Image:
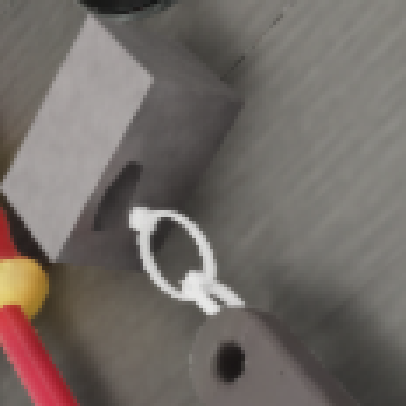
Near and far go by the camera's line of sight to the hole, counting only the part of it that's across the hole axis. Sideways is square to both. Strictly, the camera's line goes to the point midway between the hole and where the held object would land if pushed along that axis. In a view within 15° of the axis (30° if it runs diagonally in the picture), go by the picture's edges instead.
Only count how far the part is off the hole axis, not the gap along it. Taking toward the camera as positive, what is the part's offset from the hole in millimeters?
-6 mm
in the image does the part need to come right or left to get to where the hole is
left
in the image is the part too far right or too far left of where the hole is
too far right
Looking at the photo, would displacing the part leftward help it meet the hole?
Yes
